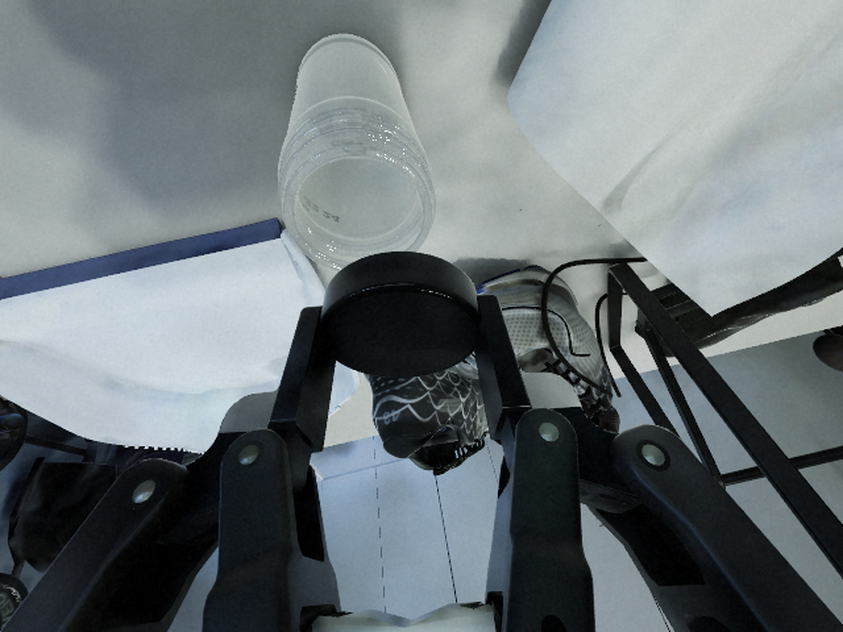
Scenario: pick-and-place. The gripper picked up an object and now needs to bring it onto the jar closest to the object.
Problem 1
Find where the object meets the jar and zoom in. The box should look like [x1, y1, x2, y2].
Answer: [220, 110, 520, 410]
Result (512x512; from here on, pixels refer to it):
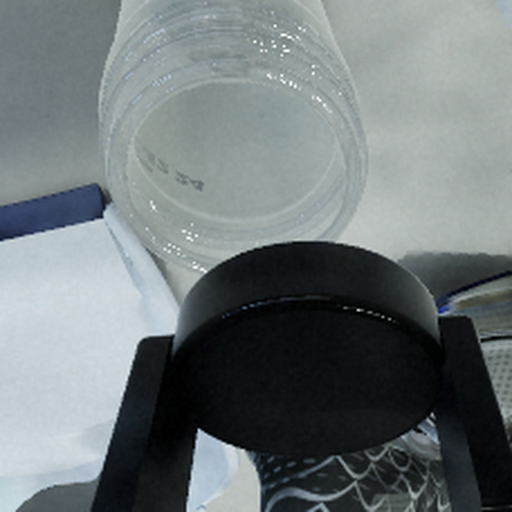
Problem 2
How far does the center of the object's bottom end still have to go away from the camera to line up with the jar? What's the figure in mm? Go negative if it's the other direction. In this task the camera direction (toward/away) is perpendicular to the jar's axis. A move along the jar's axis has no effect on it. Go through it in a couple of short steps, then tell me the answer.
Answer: Leading end at [310, 339], jar at [241, 192]
Gap along the axis ≈ 13.3 mm
Pushed straight on, it lands at [301, 291]
Its miss has a component of 103.7 px farther from the camera
Scale that way ≈ 4.08 px/mm
Offset = 103.7 / 4.08 = 25.4 mm
Answer: -25.4
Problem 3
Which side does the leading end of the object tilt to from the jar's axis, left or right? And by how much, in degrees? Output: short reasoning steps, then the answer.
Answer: Leading end at [310, 339]
10 mm back along its center line: [310, 382]
If it were straight, that would be at [317, 381]
The difference has a component of 6.3 px left
At about 5.46 px/mm, that's 6.3 / 5.46 = 1.2 mm
Its back end leans asin(1.2 / 10) = 7° that way, so its leading end points right
Answer: 7° right
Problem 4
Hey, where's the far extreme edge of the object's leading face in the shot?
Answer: [315, 408]
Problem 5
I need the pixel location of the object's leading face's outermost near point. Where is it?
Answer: [302, 239]
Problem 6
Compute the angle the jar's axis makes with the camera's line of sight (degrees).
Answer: 35
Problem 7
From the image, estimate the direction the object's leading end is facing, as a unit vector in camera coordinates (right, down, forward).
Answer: [-0.05, -0.79, 0.62]
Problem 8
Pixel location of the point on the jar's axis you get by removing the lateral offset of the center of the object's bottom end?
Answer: [245, 244]
